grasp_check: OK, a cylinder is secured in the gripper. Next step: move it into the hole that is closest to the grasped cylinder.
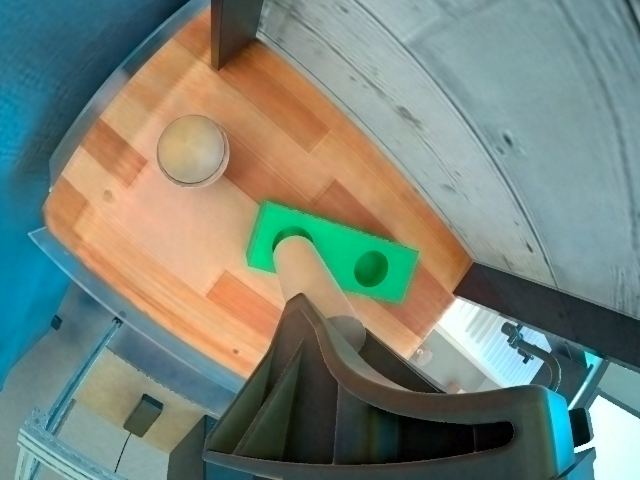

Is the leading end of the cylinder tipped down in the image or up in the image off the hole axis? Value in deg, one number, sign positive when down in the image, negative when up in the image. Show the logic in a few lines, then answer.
Leading end at [294, 256]
50 mm back along its center line: [311, 294]
If it were straight, that would be at [313, 277]
The difference has a component of 17.9 px down in the image
At about 1.78 px/mm, that's 17.9 / 1.78 = 10.1 mm
Its back end leans asin(10.1 / 50) = 12° that way, so its leading end points up in the image
Answer: -12
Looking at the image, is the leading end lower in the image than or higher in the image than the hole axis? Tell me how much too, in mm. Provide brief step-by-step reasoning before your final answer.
Leading end at [294, 256], hole at [293, 247]
Gap along the axis ≈ 11.5 mm
Pushed straight in, it lands at [291, 252]
Its miss has a component of 5.1 px down in the image
Scale that way ≈ 1.37 px/mm
Offset = 5.1 / 1.37 = 3.7 mm
Answer: lower, 3.7 mm
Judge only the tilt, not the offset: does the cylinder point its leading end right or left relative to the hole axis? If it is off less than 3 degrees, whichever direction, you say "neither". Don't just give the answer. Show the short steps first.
Leading end at [294, 256]
50 mm back along its center line: [311, 294]
If it were straight, that would be at [313, 277]
The difference has a component of 1.7 px left
At about 1.84 px/mm, that's 1.7 / 1.84 = 0.9 mm
Its back end leans asin(0.9 / 50) = 1° that way, so its leading end points right
Answer: neither
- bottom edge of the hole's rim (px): [293, 267]
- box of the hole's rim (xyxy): [272, 226, 313, 267]
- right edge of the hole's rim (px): [313, 246]
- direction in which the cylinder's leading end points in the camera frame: [-0.26, -0.37, 0.89]
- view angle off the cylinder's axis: 27 degrees
